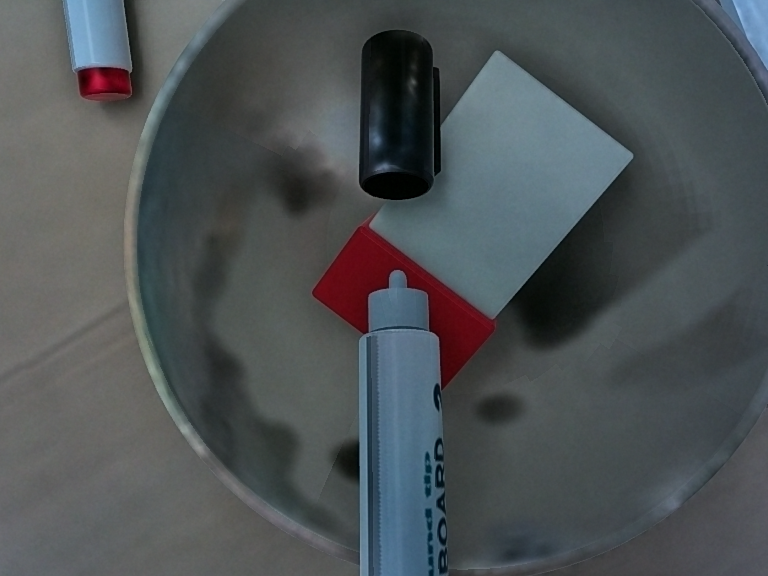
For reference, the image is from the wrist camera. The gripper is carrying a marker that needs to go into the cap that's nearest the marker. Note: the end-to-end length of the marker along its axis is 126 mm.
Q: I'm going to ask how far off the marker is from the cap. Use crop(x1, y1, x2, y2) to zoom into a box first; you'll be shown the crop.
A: crop(220, 140, 620, 540)
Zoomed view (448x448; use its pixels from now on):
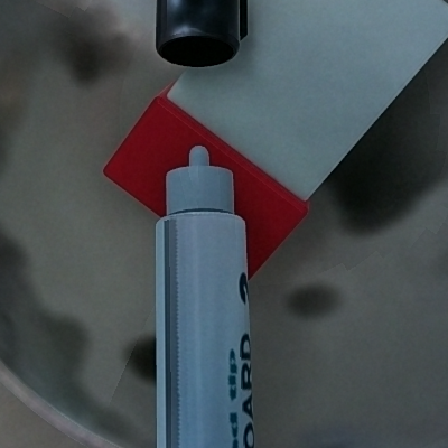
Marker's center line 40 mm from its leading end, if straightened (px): (197, 387)
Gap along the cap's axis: 16.6 mm
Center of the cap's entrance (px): (197, 52)
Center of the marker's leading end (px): (198, 146)
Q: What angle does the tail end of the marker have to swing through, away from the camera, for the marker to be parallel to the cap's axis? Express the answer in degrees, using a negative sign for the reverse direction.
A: 1.3
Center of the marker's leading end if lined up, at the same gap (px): (197, 143)
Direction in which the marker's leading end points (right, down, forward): [-0.02, -0.96, 0.29]
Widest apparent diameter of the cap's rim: 72 px
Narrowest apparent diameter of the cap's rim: 29 px
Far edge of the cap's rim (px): (197, 66)
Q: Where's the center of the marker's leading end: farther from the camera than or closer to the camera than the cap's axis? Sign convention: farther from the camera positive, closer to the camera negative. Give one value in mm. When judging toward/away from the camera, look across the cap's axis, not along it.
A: 1.8
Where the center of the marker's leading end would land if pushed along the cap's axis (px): (199, 56)
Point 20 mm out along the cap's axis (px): (197, 162)
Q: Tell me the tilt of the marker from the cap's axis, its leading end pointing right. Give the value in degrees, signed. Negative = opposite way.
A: -1.5
